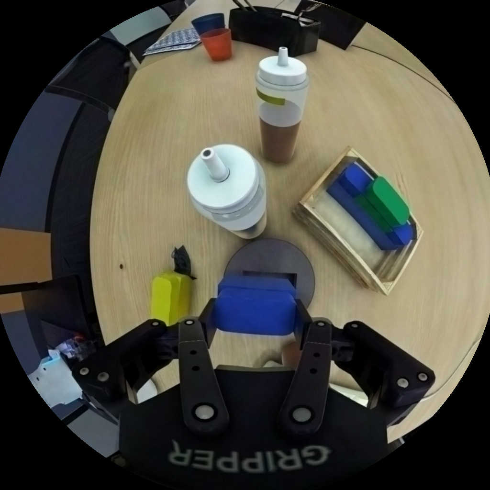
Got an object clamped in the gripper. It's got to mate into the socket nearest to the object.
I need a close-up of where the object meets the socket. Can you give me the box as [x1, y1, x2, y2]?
[180, 230, 320, 370]
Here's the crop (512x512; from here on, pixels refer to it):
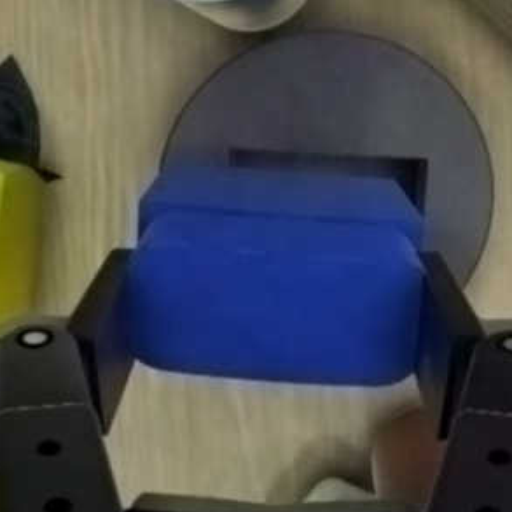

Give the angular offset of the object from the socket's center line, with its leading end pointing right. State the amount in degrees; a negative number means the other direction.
-4

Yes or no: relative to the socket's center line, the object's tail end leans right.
Yes

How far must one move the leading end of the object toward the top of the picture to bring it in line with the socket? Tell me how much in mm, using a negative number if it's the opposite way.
0.2

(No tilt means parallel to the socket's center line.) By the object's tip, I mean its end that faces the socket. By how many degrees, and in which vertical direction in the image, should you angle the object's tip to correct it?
5° down

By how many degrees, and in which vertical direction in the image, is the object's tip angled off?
5° up

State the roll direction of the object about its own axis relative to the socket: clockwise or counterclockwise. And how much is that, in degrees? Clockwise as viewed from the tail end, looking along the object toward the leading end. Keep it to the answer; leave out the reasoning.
Clockwise, 1°

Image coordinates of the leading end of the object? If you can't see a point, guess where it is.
[276, 225]

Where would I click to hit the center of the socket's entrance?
[326, 203]

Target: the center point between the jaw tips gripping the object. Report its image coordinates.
[277, 290]

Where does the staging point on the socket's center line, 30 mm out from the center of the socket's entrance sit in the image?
[327, 224]

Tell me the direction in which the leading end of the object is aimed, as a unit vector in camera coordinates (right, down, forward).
[0.06, -0.06, 1.00]

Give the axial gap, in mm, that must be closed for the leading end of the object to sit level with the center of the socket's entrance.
Unclear from nearly end-on: about 20 to 42 mm. A side view would help.

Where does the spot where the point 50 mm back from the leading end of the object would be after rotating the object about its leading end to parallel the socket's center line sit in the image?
[261, 280]

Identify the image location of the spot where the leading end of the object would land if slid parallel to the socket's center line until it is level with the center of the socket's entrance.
[282, 203]
